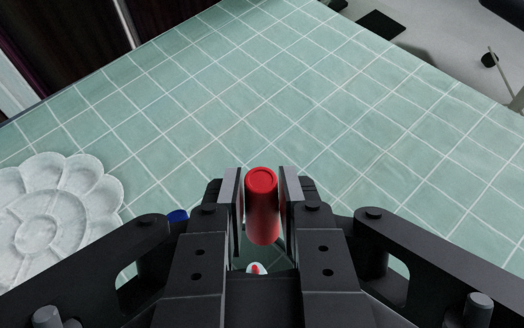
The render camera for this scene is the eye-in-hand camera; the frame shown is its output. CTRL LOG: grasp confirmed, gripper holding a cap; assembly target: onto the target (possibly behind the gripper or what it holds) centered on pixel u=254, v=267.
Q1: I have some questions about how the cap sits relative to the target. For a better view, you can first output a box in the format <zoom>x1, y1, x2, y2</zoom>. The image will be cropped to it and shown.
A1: <zoom>190, 180, 300, 290</zoom>
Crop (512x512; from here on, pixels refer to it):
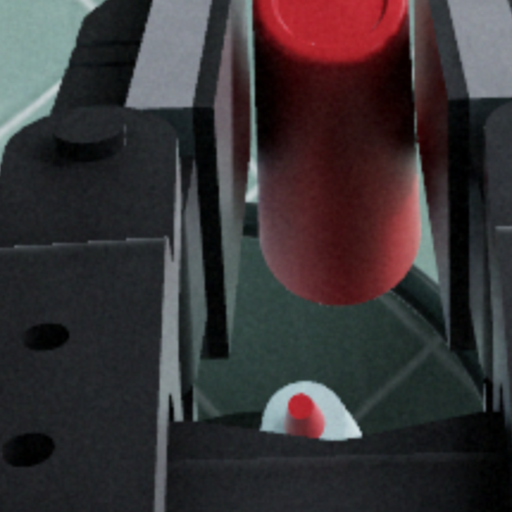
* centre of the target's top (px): (301, 406)
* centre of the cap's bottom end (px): (339, 231)
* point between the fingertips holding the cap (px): (331, 62)
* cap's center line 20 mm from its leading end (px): (335, 138)
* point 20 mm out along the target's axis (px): (289, 349)
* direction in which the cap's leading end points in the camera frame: [0.02, 0.60, 0.80]
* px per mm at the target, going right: 8.7
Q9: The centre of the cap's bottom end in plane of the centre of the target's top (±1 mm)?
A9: no
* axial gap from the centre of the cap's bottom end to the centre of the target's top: 23.9 mm
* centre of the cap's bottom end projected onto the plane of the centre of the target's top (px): (348, 309)
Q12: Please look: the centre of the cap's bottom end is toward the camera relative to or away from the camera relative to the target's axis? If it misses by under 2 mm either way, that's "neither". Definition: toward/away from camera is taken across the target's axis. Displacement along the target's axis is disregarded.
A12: away
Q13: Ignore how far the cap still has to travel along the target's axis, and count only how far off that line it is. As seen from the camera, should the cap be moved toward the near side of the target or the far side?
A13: near
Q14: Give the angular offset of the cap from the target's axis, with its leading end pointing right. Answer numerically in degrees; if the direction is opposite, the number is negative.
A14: -2
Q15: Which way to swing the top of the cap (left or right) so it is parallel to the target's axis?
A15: left
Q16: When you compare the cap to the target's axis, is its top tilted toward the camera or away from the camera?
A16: away
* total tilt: 4°
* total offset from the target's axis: 12.7 mm
